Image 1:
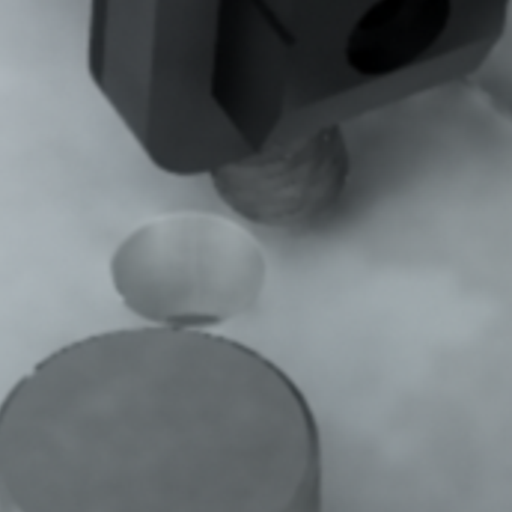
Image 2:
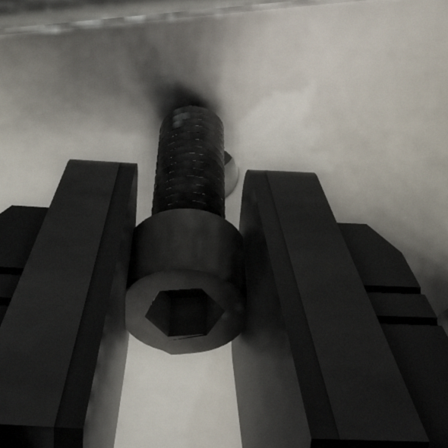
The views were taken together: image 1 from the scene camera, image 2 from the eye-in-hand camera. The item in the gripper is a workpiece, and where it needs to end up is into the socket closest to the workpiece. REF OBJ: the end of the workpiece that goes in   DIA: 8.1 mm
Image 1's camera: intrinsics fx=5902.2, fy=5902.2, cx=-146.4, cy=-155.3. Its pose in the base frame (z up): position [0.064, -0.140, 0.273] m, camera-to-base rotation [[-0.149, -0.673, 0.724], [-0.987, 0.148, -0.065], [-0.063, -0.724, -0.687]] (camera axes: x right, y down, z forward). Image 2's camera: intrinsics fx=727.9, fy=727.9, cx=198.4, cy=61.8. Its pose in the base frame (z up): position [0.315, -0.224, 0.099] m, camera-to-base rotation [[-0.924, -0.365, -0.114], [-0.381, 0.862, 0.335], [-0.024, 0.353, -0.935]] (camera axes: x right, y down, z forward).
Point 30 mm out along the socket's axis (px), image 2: (199, 330)
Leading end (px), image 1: (281, 171)
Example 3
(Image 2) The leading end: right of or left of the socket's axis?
Left
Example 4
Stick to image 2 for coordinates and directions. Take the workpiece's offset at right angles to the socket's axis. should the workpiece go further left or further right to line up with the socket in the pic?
further right
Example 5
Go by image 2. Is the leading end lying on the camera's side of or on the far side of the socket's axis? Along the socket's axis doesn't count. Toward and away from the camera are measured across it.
Camera's side
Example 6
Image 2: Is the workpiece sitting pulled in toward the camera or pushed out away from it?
Pulled in toward the camera, 7.7 mm.
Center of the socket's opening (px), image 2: (204, 175)
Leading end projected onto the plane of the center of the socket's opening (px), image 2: (192, 122)
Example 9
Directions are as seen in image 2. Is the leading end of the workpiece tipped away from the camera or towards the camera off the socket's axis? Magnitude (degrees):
Towards, 12°
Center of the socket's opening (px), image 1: (188, 268)
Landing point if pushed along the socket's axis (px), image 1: (282, 196)
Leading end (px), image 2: (191, 130)
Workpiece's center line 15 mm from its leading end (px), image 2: (188, 214)
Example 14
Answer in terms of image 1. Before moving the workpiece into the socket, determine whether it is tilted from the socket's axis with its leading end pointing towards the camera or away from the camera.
Away
